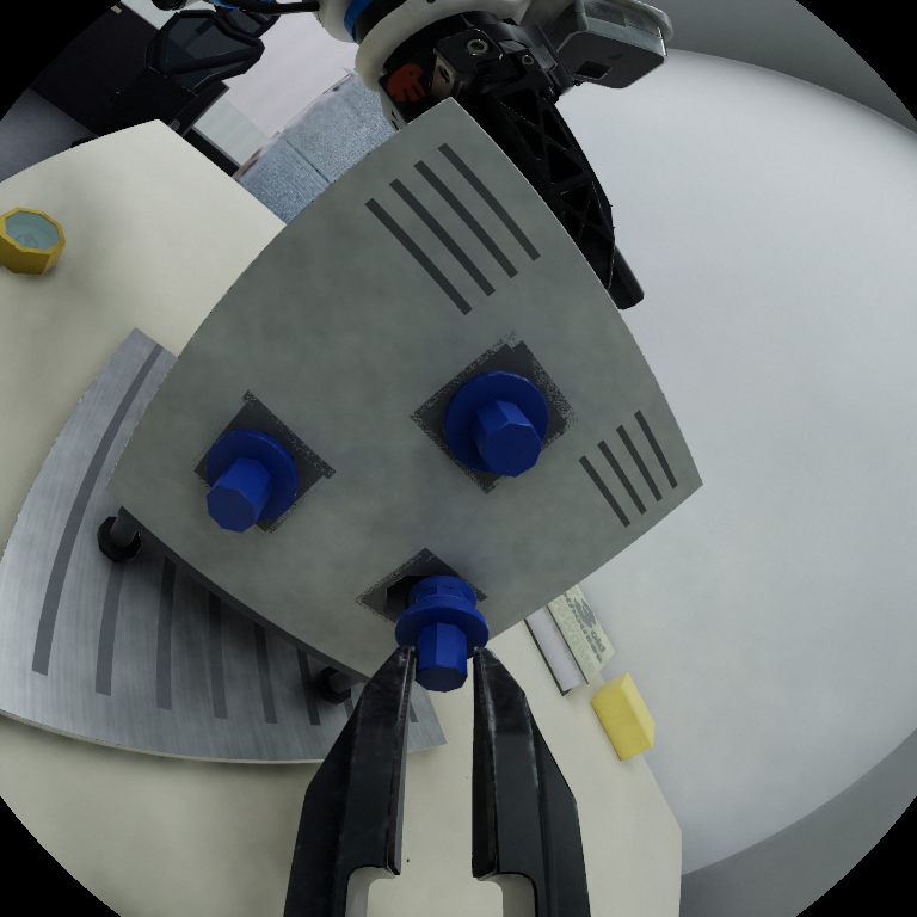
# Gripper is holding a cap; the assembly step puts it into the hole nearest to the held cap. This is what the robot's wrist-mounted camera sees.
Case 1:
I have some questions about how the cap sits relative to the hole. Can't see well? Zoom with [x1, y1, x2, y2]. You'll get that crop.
[340, 520, 530, 710]
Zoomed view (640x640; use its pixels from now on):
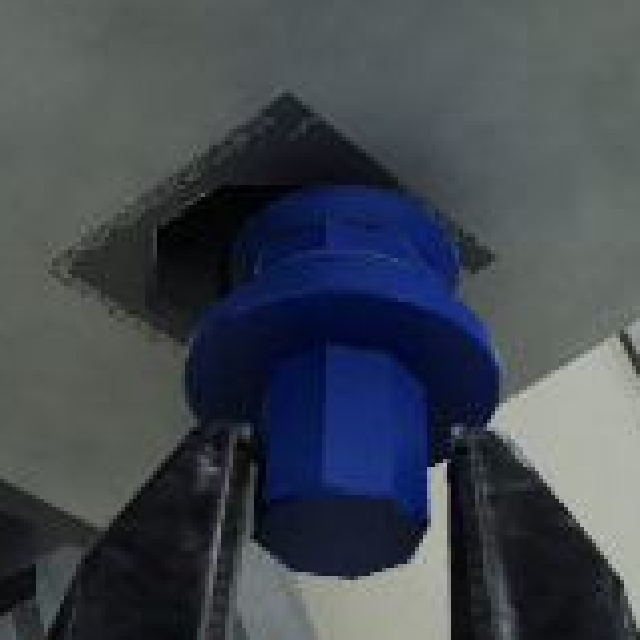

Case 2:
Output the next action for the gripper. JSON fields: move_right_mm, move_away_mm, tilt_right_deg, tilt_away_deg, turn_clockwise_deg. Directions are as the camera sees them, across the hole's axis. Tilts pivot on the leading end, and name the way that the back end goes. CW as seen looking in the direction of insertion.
{"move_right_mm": -6.9, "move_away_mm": 5.1, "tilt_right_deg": 6, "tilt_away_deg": 2, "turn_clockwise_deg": 0}

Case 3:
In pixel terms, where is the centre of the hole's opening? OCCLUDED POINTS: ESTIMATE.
[263, 270]

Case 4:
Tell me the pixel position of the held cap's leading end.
[345, 250]

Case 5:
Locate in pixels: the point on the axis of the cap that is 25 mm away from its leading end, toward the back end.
[340, 501]

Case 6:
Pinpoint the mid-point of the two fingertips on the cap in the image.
[334, 443]

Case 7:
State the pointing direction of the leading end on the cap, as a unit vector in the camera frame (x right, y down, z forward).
[-0.02, -0.41, 0.91]

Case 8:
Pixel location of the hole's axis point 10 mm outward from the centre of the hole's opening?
[270, 360]

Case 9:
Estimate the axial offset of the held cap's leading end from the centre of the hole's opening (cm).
0.3 cm

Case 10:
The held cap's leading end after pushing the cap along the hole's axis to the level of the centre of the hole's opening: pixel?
[341, 222]

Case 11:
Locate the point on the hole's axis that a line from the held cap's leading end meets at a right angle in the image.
[266, 299]

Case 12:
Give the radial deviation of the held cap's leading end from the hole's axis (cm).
0.9 cm

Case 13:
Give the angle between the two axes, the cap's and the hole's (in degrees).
7°
